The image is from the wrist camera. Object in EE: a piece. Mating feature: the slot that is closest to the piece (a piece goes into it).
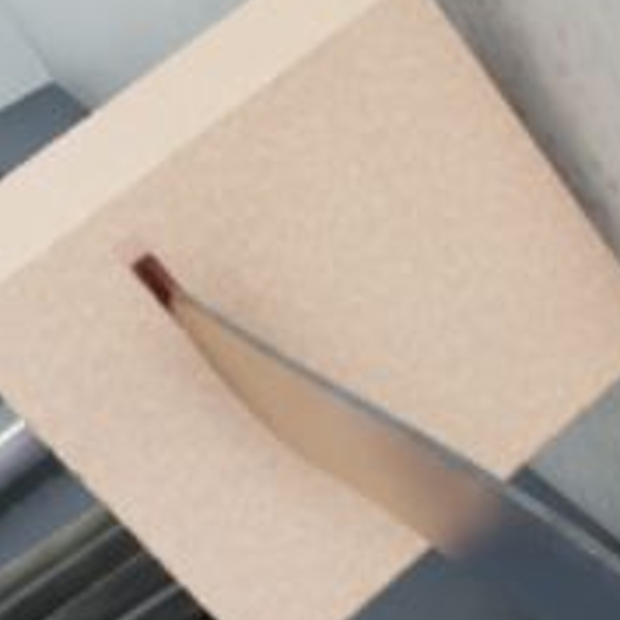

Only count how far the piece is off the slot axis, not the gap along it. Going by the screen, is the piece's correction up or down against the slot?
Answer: The correction is up on the screen.

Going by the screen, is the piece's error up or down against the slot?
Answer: The error is down on the screen.

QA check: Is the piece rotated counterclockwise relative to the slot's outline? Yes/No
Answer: No

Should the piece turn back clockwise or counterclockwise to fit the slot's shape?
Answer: counterclockwise

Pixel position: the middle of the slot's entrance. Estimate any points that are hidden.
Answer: (210, 340)

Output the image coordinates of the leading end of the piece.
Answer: (203, 350)

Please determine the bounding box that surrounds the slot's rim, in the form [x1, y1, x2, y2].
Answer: [128, 251, 286, 425]

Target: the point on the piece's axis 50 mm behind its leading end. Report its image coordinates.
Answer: (344, 441)

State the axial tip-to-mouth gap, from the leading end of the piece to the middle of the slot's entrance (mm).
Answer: 0.3 mm

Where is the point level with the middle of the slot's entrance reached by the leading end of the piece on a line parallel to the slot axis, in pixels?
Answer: (203, 350)

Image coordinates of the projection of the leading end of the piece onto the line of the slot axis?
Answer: (210, 341)

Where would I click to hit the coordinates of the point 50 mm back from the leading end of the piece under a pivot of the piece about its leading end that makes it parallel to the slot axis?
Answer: (318, 442)
